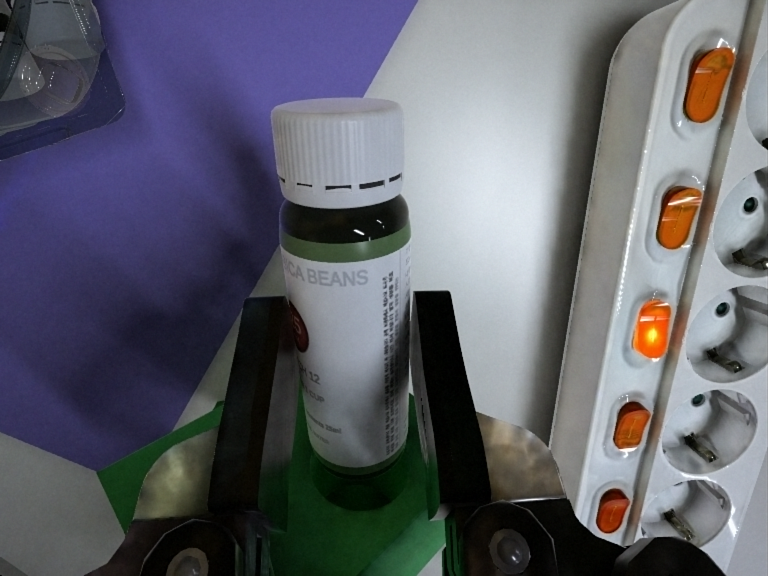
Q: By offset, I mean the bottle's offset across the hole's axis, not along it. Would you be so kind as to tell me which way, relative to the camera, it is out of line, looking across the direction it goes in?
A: Away from the camera

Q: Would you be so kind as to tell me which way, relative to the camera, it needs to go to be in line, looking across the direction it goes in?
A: Toward the camera

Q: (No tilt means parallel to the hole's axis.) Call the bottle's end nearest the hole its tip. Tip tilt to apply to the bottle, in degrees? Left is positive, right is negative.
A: +4.9°

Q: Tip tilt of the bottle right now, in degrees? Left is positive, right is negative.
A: -4.9°

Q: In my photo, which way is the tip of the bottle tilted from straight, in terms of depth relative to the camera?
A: Toward the camera
